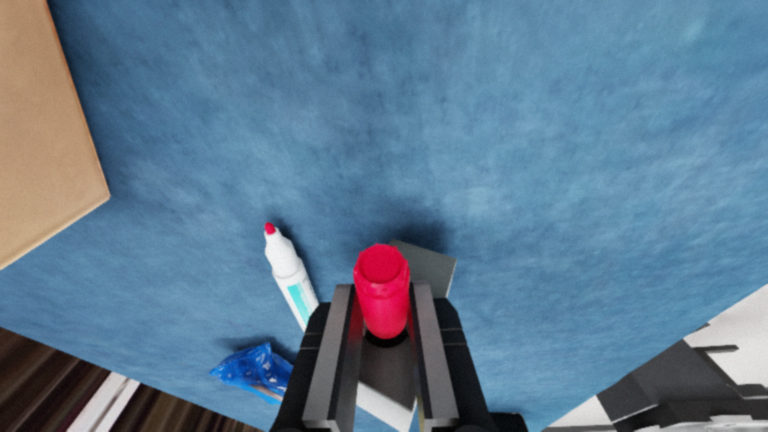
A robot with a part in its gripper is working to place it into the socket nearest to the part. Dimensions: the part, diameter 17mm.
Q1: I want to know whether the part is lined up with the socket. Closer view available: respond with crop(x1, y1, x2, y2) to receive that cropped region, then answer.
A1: crop(270, 190, 490, 410)
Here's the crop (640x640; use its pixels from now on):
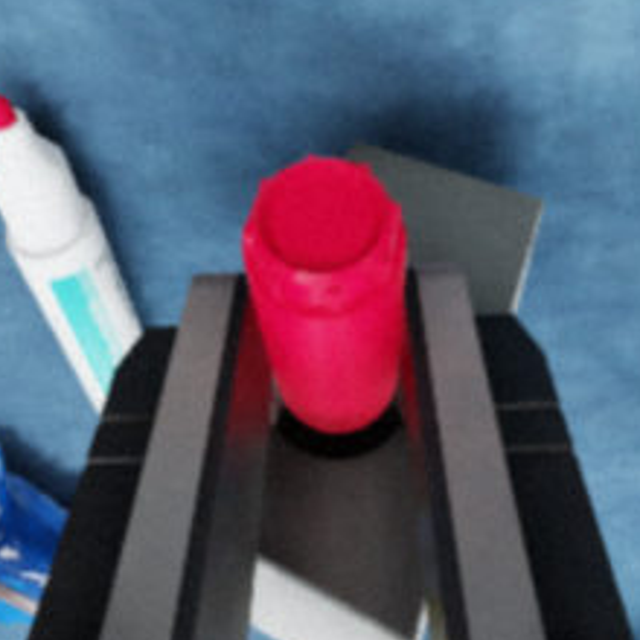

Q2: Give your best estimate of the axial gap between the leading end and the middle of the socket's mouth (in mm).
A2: 3 mm

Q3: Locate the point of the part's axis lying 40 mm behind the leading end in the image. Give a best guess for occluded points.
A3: (323, 232)

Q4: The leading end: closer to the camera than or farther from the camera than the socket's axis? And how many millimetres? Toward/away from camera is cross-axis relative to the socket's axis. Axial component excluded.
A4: 0 mm

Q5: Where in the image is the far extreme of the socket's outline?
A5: (334, 312)

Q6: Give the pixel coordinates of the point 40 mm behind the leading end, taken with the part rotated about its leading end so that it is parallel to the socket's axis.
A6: (329, 175)

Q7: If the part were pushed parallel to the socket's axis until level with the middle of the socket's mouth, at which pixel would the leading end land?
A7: (337, 377)

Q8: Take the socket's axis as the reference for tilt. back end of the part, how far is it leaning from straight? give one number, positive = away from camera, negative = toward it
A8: -10°

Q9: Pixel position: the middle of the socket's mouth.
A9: (337, 379)

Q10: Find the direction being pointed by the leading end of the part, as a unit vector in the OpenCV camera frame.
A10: [0.04, 0.65, 0.76]

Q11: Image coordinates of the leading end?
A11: (337, 368)
